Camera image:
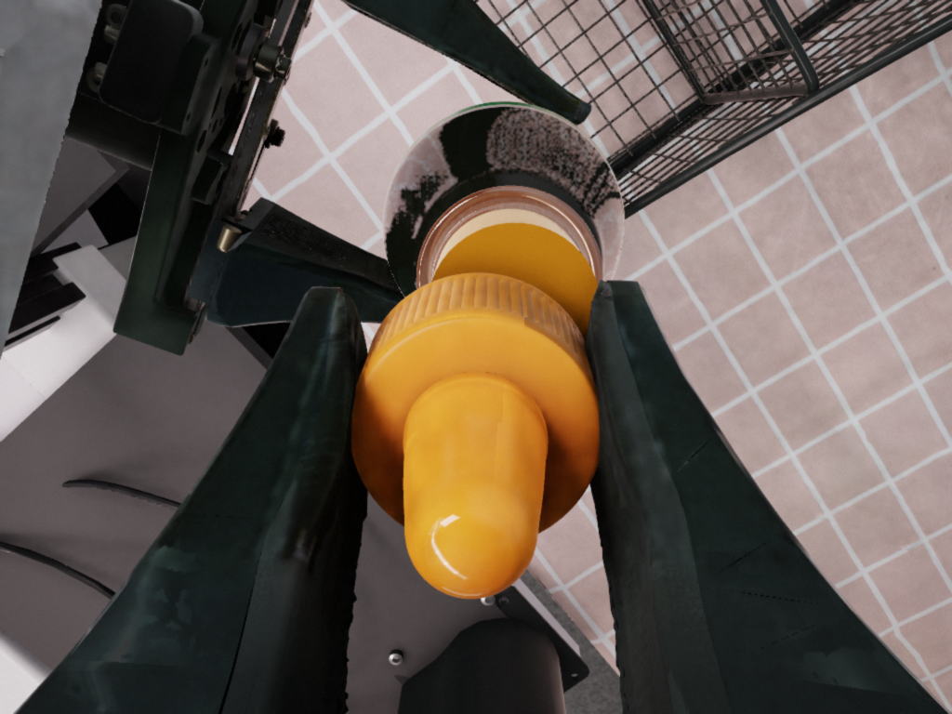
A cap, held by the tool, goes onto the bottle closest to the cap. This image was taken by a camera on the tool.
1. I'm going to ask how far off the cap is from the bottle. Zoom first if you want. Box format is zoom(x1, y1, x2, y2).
zoom(230, 130, 770, 670)
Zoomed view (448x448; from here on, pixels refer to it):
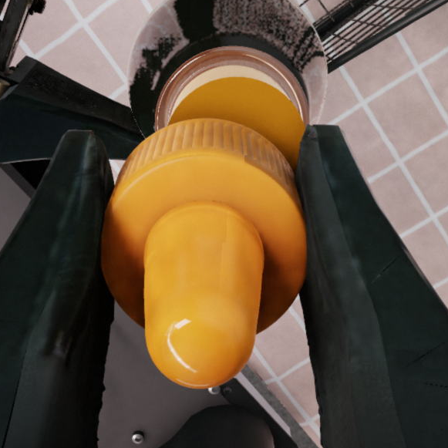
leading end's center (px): (206, 210)
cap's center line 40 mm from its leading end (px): (198, 329)
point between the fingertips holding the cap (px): (204, 166)
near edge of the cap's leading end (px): (202, 117)
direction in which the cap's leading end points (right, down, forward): [0.02, -0.29, 0.96]
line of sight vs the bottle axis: 15°
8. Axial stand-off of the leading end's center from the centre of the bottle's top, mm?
Hard to tell when looking along the axis: roughly 6 to 18 mm. A look from the side would settle it.
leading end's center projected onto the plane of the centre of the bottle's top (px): (206, 194)
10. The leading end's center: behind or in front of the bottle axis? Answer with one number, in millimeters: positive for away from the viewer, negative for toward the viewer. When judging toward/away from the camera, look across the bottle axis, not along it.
8.4
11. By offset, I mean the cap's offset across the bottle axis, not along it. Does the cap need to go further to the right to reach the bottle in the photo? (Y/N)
Y
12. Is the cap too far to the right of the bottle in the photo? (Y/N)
N
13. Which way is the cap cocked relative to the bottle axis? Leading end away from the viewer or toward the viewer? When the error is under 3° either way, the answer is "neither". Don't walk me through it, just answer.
neither
